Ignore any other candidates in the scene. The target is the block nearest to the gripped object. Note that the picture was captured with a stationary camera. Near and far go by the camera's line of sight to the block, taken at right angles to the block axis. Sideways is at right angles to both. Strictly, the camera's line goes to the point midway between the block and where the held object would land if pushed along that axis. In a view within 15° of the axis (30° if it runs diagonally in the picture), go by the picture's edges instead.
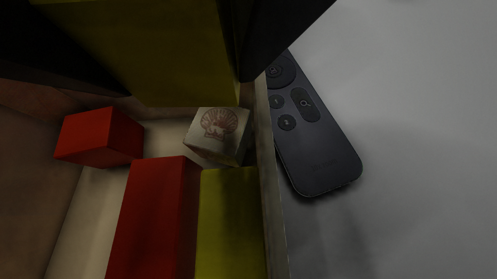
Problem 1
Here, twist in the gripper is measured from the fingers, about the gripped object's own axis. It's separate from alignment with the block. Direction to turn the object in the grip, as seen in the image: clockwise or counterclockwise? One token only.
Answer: counterclockwise
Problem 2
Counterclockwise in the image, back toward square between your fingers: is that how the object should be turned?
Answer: Yes
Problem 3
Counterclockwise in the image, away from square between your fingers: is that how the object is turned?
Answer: No
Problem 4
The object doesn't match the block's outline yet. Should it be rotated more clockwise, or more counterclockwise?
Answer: It should be rotated more clockwise.
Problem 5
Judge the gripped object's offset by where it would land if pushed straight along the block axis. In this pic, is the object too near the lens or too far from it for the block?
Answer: Too far
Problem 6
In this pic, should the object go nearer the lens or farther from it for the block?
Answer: Nearer
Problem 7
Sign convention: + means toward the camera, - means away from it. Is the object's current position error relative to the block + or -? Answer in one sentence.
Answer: The error is -.
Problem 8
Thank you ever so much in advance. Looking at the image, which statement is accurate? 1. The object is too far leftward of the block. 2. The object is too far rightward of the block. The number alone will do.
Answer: 2
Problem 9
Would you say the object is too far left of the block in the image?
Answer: No
